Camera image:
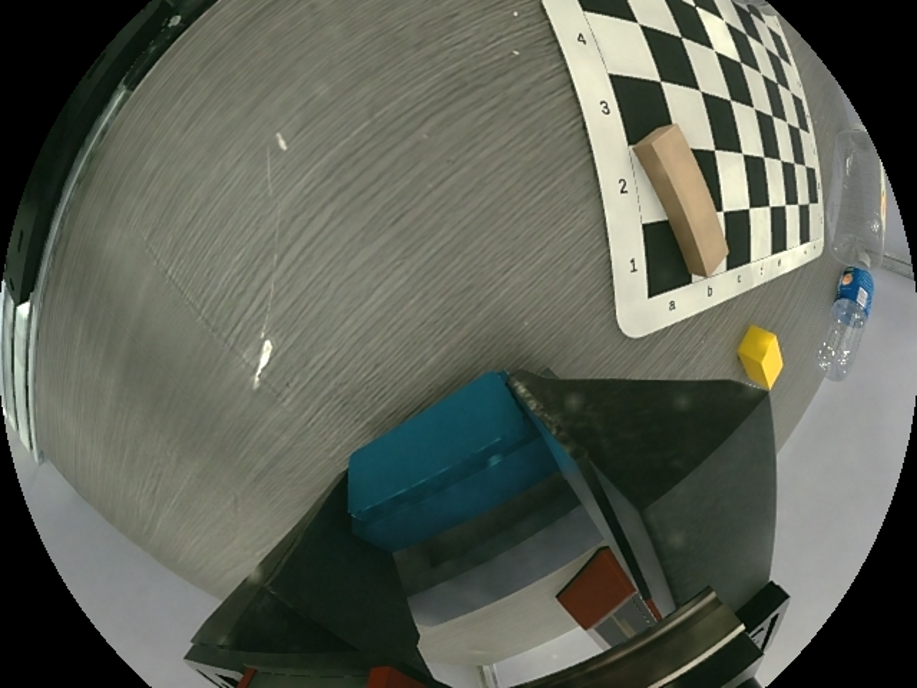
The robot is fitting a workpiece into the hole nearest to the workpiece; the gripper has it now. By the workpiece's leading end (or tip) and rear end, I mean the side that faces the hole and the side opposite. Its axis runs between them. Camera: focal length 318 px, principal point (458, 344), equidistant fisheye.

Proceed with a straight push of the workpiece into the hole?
Not yet. Swing the workpiece's rear end 9 degrees away from the viewer, pivoting on its leading end. Move the workpiece 4.5 mm toward the bottom of the picture and 0.9 mm away from the viewer. Then push it straight in.
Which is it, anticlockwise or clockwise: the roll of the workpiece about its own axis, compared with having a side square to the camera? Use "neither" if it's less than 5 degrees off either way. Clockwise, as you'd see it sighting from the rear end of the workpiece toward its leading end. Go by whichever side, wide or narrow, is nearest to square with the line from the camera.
clockwise
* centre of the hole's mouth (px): (472, 505)
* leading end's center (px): (461, 480)
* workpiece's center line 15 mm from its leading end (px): (438, 458)
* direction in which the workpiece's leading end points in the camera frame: [0.48, 0.72, 0.50]
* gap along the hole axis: 12.9 mm
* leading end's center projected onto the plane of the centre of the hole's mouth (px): (482, 496)
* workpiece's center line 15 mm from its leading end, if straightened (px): (433, 456)
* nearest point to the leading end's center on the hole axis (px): (451, 489)
